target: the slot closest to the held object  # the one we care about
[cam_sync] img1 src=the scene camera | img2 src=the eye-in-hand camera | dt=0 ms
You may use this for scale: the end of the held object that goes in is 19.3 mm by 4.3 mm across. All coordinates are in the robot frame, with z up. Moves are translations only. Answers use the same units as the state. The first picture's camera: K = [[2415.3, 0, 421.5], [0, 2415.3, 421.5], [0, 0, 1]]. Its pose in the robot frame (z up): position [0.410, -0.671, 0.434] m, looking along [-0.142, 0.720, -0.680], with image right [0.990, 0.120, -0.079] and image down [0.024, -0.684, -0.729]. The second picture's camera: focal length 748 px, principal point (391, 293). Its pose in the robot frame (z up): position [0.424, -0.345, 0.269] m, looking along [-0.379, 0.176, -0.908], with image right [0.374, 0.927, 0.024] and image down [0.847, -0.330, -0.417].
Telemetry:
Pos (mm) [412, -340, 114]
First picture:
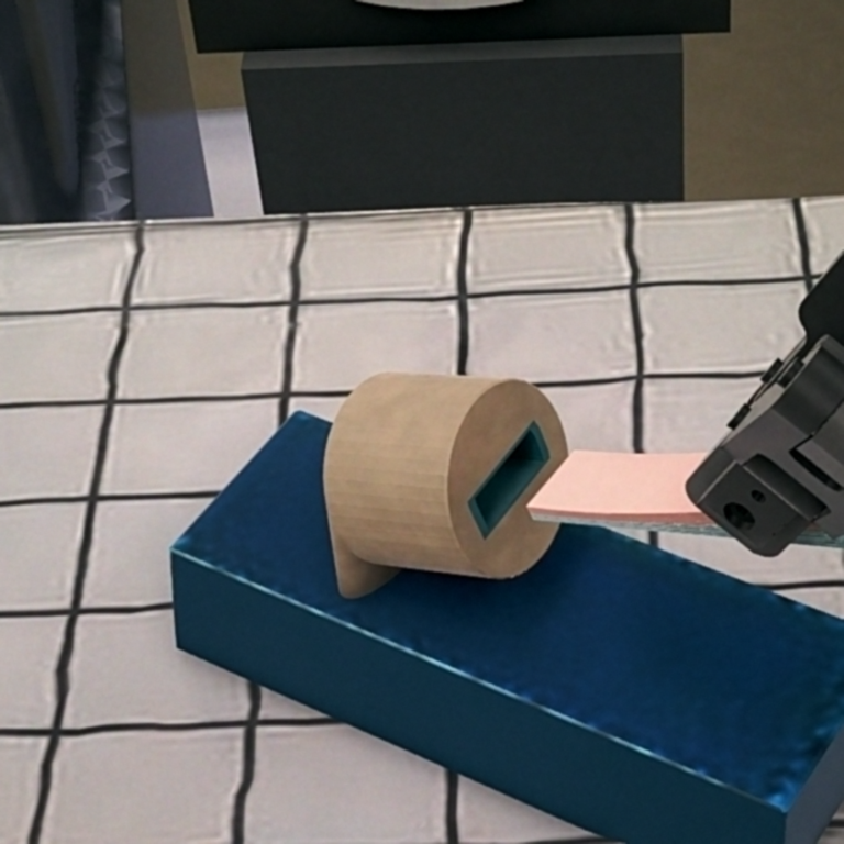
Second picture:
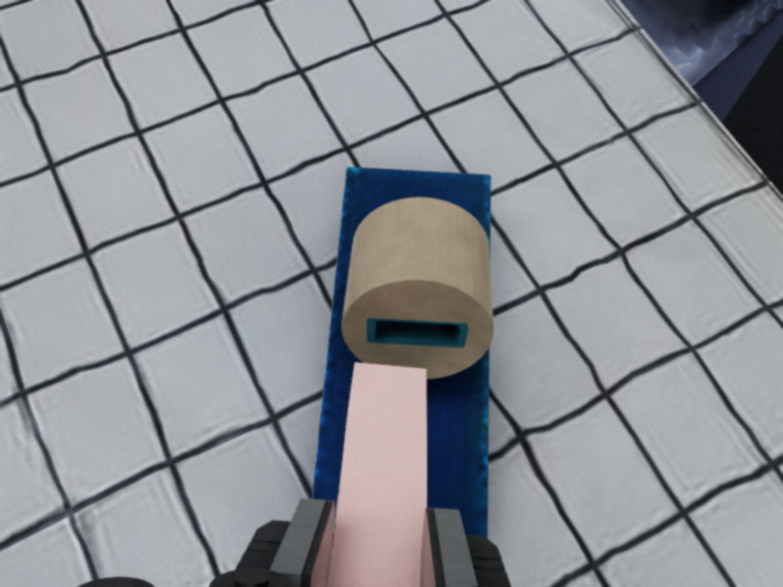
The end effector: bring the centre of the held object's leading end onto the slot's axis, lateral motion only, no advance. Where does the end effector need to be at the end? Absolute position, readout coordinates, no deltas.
[417, -335, 109]
